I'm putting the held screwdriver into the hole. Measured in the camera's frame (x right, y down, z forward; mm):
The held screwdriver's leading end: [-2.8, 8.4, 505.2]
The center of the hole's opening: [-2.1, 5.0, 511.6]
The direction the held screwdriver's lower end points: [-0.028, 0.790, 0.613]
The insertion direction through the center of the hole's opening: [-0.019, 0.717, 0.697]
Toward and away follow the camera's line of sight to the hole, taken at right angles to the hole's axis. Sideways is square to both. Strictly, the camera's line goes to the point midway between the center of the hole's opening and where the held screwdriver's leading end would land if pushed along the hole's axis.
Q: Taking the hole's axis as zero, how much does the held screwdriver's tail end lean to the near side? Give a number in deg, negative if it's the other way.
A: -6

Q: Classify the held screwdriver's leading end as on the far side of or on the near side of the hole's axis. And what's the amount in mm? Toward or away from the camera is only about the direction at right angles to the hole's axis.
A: Near side, 7.0 mm

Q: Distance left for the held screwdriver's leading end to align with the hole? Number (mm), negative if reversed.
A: -0.6
